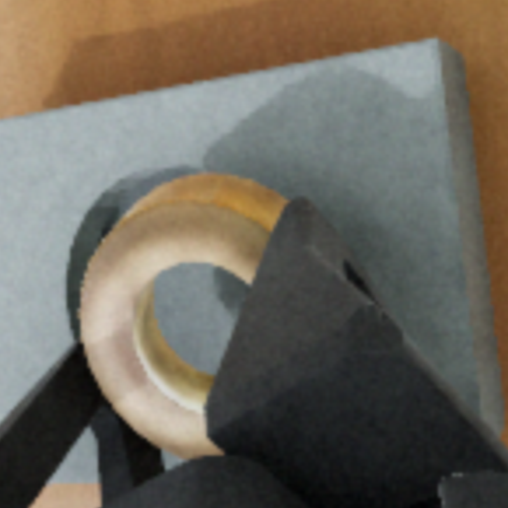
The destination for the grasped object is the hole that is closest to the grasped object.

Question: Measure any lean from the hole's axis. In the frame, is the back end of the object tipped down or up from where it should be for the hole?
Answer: down
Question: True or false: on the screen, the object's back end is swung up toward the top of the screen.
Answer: False
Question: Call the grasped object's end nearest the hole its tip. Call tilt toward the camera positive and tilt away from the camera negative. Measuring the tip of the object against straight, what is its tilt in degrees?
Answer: -3.5°
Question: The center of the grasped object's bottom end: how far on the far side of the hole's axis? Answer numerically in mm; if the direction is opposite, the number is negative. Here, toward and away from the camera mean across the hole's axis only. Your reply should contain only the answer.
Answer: -13.1
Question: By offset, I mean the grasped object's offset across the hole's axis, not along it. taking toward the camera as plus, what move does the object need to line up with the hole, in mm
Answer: -13.1 mm
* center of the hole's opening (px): x=172, y=299
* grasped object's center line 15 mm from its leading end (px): x=200, y=339
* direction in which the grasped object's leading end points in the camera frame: [0.18, -0.37, 0.91]
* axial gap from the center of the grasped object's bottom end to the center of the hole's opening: 10.7 mm
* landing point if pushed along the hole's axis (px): x=241, y=299
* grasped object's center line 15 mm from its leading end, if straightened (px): x=186, y=318
